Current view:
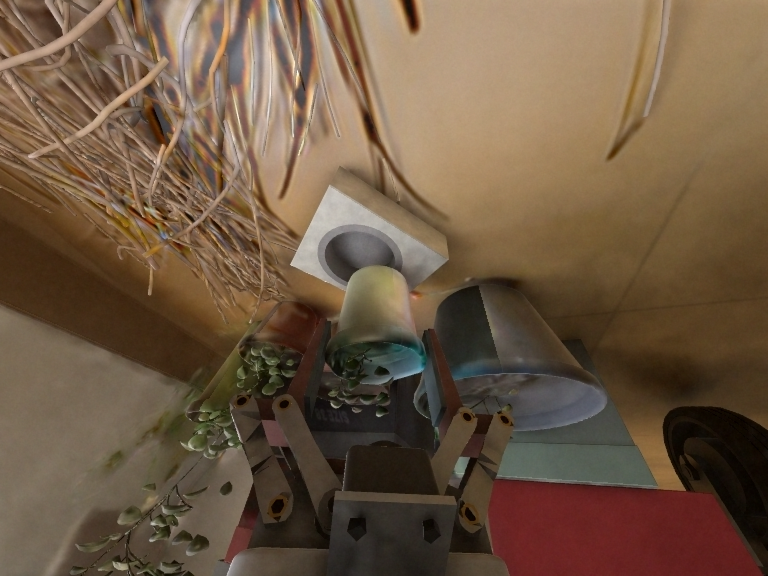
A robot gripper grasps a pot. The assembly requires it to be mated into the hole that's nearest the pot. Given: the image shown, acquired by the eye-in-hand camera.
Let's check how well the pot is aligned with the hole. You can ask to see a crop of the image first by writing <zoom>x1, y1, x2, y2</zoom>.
<zoom>230, 130, 540, 440</zoom>
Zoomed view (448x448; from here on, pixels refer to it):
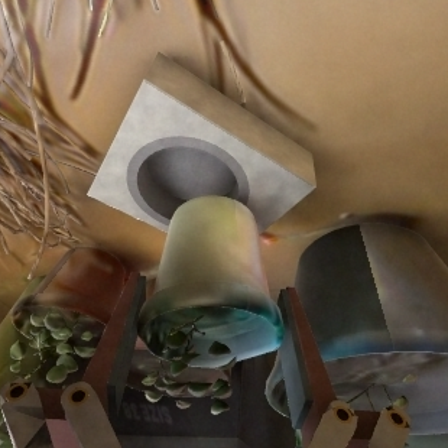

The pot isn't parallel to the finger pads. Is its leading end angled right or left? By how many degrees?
1 degree left

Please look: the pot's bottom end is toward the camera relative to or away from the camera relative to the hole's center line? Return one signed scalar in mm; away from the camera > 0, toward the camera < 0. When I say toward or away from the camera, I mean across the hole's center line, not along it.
19

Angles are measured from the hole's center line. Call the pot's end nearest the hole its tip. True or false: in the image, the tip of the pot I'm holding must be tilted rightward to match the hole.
True

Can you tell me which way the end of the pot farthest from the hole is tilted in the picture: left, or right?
Right

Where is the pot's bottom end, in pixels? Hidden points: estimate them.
(213, 223)

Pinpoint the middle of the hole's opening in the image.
(187, 189)

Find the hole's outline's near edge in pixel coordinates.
(193, 147)

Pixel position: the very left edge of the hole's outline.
(136, 179)

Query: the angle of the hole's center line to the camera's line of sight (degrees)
43

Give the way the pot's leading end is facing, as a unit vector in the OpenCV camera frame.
[0.00, -0.74, 0.67]

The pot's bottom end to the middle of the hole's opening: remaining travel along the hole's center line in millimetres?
4 mm

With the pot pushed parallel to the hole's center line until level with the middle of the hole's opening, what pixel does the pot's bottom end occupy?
(214, 219)

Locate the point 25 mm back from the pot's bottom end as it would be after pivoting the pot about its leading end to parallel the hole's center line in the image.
(208, 257)

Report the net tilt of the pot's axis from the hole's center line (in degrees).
5
